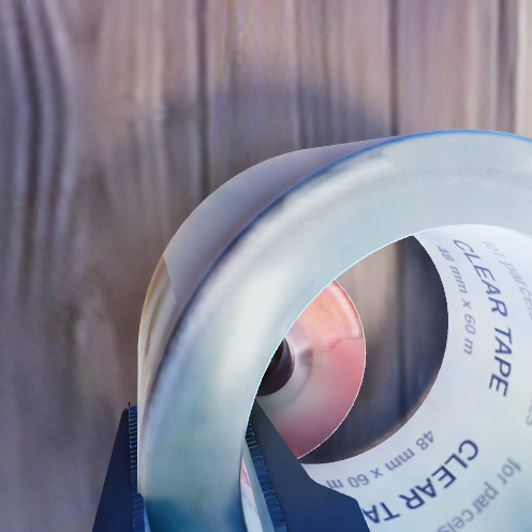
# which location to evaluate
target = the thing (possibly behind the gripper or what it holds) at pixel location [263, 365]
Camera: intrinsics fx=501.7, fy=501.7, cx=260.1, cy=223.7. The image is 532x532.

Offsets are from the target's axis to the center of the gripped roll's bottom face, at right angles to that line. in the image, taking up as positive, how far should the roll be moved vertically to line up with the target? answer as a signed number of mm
-8.1 mm
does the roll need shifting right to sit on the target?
no
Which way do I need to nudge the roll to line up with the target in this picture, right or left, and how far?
Left, 20.7 mm
